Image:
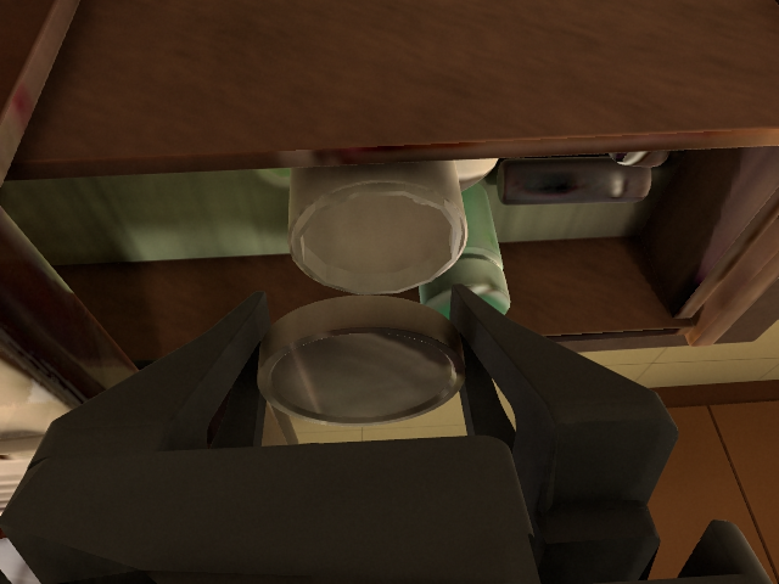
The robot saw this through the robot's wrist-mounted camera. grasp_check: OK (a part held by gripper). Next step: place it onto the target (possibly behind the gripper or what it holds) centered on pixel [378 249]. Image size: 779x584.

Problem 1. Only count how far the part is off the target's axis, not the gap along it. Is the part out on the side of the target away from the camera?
Yes
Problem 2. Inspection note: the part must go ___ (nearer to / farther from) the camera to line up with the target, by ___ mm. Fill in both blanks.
Nearer to, 9.1 mm
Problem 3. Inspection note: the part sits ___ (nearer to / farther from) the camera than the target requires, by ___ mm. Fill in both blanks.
Farther from, 9.1 mm
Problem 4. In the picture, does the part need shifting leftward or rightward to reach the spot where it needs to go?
It needs shifting rightward.
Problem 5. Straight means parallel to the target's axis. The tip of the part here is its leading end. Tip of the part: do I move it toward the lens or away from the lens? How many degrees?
Toward the lens, 3.0°
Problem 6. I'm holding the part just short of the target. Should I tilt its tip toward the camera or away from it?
Toward the camera.
